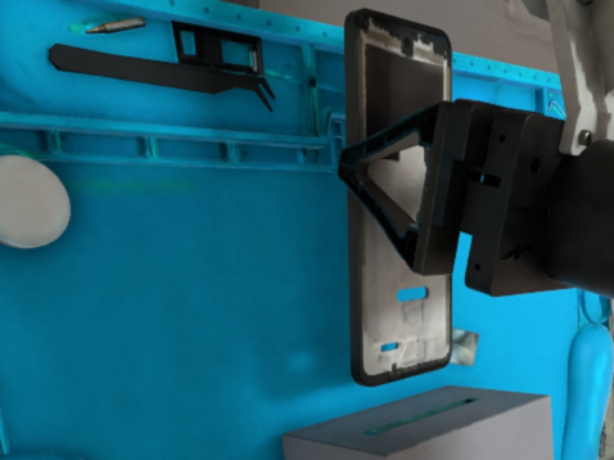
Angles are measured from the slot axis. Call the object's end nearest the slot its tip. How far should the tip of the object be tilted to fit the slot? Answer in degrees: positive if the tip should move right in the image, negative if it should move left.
+4°
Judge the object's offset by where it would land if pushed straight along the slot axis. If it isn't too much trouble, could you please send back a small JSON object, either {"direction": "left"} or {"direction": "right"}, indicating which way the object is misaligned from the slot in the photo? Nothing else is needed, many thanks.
{"direction": "left"}
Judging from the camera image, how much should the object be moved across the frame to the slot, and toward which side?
9 mm toward the right
